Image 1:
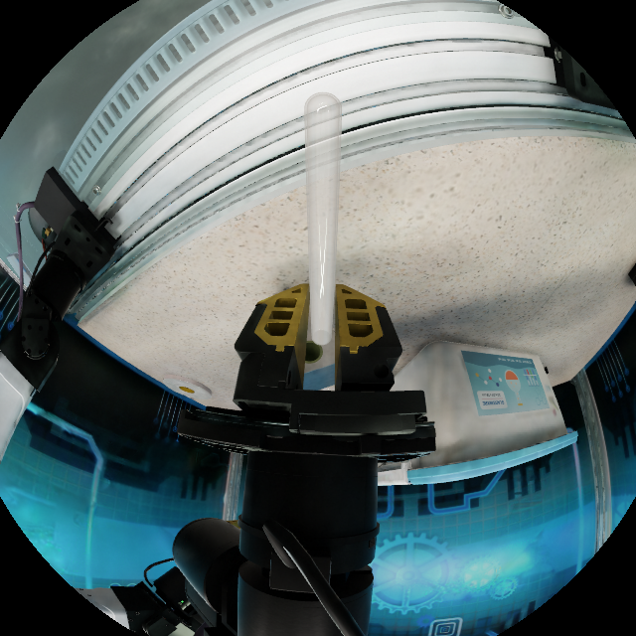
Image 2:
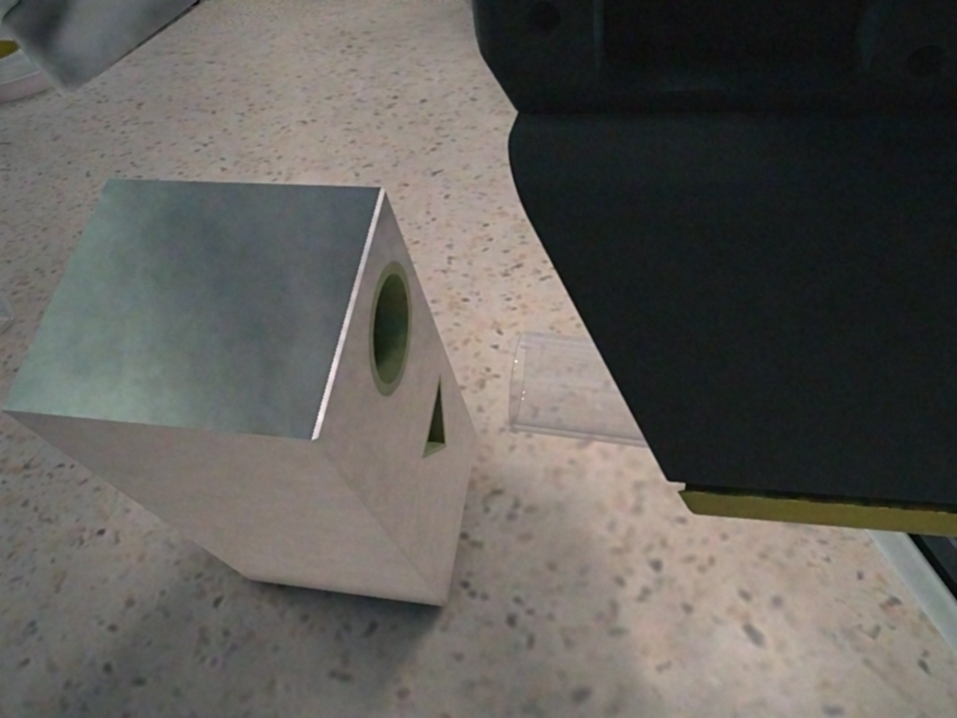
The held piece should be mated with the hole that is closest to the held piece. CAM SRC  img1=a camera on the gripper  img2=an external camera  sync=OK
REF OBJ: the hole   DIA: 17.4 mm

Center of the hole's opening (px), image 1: [309, 351]
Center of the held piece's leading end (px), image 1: [321, 337]
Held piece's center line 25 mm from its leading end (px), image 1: [321, 314]
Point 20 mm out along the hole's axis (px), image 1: [308, 338]
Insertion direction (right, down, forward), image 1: [0.01, 0.61, 0.80]
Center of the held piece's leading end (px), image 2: [517, 380]
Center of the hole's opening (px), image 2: [391, 329]
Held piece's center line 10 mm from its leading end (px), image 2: [586, 388]
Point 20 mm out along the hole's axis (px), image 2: [517, 337]
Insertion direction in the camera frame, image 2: [-0.98, -0.07, 0.21]
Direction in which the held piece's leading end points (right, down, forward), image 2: [-0.98, -0.11, 0.18]
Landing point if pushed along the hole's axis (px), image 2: [374, 369]
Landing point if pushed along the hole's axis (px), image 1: [321, 351]
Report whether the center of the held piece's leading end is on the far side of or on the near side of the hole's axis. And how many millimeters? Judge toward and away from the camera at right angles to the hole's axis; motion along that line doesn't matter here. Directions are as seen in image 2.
7.0 mm to the near side
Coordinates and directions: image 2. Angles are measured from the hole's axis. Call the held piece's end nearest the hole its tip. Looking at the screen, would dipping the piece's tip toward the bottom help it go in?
Yes
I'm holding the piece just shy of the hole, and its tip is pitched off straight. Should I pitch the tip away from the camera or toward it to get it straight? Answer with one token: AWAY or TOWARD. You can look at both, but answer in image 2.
AWAY
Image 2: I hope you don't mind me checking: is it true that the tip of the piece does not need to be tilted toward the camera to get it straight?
Yes
